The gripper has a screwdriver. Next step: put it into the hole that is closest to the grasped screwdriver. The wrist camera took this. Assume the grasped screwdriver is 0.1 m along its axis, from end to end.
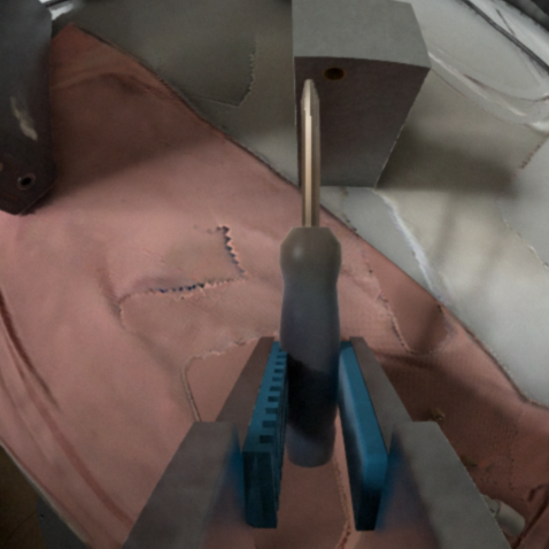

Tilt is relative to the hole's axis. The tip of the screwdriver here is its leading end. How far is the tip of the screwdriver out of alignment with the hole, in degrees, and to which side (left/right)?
2 degrees, right
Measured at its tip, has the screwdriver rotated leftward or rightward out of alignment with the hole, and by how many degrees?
Rightward, 2°
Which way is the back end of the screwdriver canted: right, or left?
It's canted left.
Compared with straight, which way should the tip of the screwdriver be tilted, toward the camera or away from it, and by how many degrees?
Away from the camera, 20°
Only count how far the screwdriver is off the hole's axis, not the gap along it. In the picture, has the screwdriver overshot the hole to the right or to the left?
It has overshot to the left.
